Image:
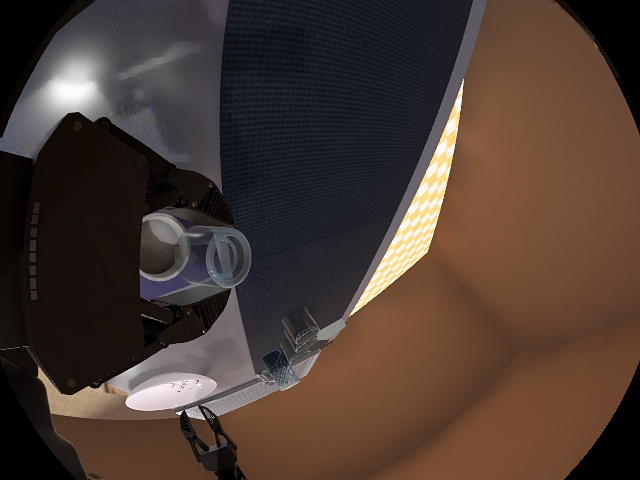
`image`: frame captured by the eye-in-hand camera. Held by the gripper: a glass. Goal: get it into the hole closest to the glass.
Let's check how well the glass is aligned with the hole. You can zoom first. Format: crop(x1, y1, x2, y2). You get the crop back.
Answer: crop(80, 150, 260, 330)
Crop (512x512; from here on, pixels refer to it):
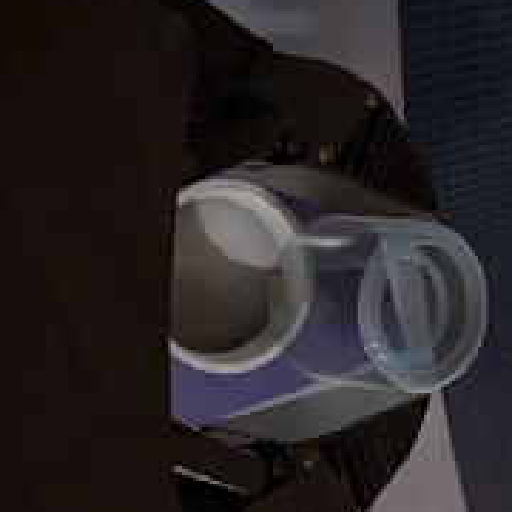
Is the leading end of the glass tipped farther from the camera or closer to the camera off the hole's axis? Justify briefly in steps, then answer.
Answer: Leading end at [339, 299]
30 mm back along its center line: [400, 305]
If it were straight, that would be at [378, 304]
The difference has a component of 22.9 px farther from the camera
At about 3.33 px/mm, that's 22.9 / 3.33 = 6.9 mm
Its back end leans asin(6.9 / 30) = 13° that way, so its leading end points closer to the camera
Answer: Closer
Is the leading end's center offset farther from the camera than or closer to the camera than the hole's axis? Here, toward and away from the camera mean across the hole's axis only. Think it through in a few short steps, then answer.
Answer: Leading end at [339, 299], hole at [227, 276]
Gap along the axis ≈ 10.3 mm
Pushed straight in, it lands at [327, 297]
Its miss has a component of 102.1 px farther from the camera
Scale that way ≈ 3.04 px/mm
Offset = 102.1 / 3.04 = 33.6 mm
Answer: Farther
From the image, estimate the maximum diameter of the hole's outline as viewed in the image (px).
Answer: 176
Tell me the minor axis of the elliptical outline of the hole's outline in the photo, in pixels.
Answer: 158
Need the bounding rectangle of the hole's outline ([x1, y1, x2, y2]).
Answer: [146, 188, 305, 363]
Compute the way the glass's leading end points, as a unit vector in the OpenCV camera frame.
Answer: [-0.89, -0.01, 0.45]
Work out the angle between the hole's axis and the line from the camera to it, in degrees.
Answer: 11
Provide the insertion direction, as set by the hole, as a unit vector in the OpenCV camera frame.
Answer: [-0.77, 0.01, 0.64]
